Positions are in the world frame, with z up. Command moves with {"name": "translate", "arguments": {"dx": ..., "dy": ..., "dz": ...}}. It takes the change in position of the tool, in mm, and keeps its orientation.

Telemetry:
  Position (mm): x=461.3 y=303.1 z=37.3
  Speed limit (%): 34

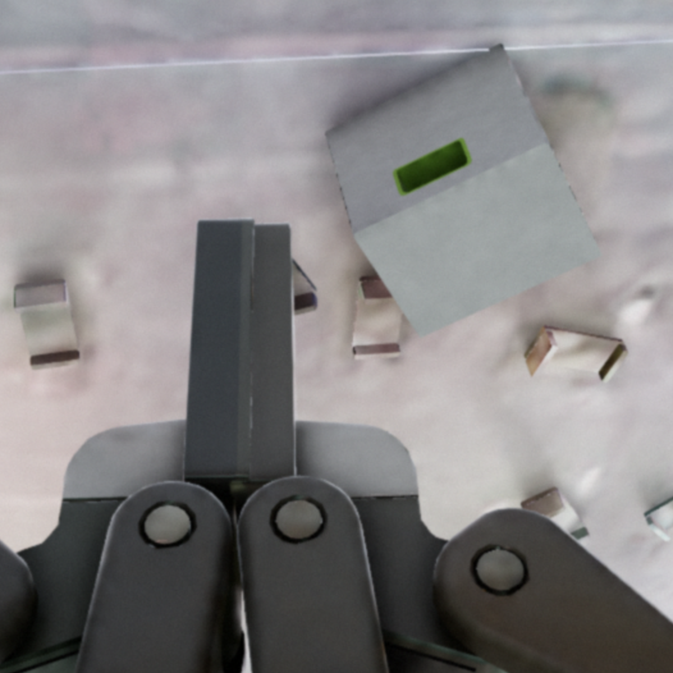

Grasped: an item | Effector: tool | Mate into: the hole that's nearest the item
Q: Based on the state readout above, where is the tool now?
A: x=461.3 y=303.1 z=37.3
